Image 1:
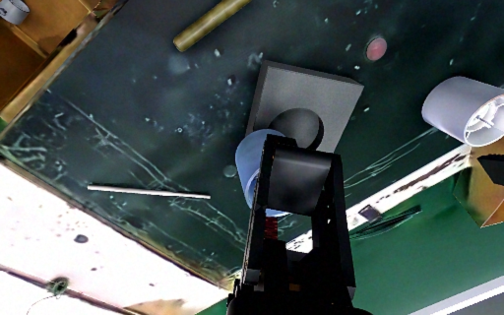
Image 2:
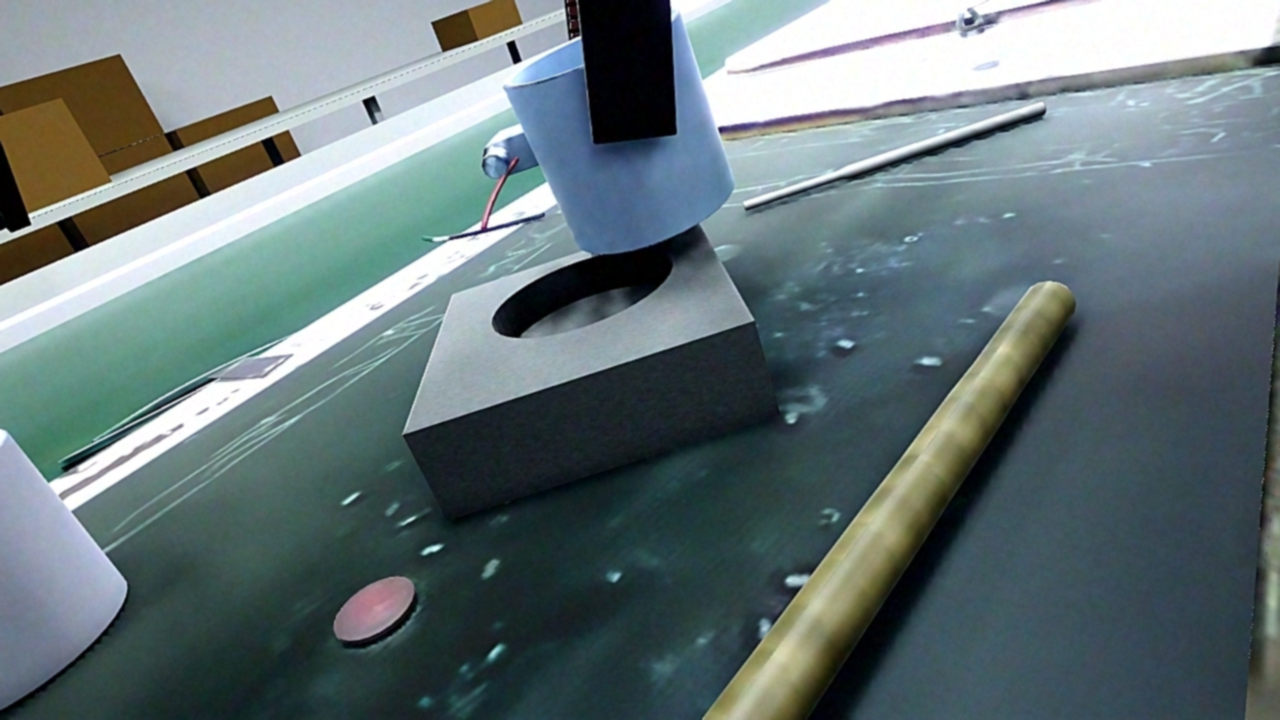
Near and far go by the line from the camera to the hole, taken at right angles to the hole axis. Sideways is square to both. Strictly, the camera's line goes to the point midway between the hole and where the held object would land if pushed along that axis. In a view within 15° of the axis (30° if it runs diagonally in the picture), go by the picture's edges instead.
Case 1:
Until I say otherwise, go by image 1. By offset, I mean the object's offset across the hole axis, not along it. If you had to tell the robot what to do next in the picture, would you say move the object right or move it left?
I'd say move it right.
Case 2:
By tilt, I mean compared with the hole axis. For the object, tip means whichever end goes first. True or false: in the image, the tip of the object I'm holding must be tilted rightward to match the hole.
True
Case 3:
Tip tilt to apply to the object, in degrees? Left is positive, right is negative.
-5.7°
